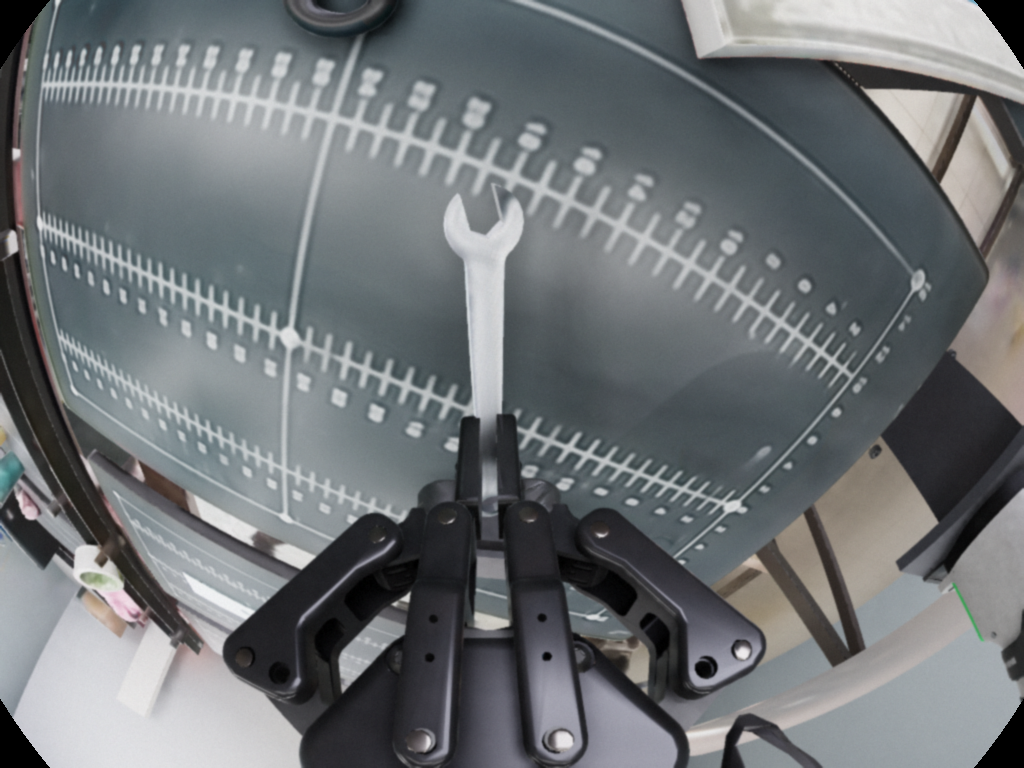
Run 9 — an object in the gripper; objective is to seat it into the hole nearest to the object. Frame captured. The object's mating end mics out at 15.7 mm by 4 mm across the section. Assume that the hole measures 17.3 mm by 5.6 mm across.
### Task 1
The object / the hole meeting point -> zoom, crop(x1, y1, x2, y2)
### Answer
crop(380, 420, 590, 630)
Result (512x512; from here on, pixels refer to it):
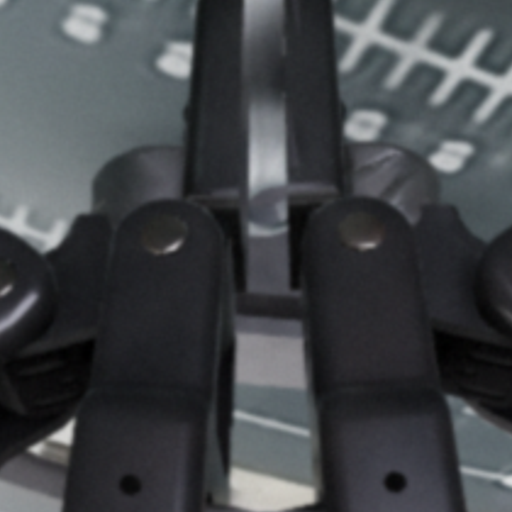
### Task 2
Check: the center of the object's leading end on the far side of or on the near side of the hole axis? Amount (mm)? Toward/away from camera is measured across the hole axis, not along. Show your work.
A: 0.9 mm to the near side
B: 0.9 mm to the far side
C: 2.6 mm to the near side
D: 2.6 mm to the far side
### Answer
Leading end at [270, 226], hole at [270, 306]
Gap along the axis ≈ 21.9 mm
Pushed straight in, it lands at [274, 295]
Its miss has a component of 10.8 px to the far side
Scale that way ≈ 4.22 px/mm
Offset = 10.8 / 4.22 = 2.6 mm
=> D
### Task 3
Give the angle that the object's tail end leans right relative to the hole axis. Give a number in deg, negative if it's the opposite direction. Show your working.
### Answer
Leading end at [270, 226]
30 mm back along its center line: [266, 110]
If it were straight, that would be at [263, 107]
The difference has a component of 2.2 px right
At about 6.41 px/mm, that's 2.2 / 6.41 = 0.3 mm
Its tail end leans asin(0.3 / 30) = 1° that way, so its leading end points left
=> 1
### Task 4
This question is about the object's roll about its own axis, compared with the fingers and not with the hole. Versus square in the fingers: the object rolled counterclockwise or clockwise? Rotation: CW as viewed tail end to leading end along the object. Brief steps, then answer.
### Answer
Across its leading end, its midline runs from [245, 231] to [294, 221]
Square in the fingers, that would run from [244, 226] to [295, 225]
So it's rolled about 14° counterclockwise
=> counterclockwise
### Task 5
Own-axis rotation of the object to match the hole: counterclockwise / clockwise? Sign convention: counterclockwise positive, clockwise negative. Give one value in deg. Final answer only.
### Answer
-21
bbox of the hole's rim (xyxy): [223, 290, 316, 321]
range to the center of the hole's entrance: 19.7 cm
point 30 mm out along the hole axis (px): [263, 208]
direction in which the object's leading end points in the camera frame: [-0.01, 0.82, 0.57]
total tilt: 1 degree
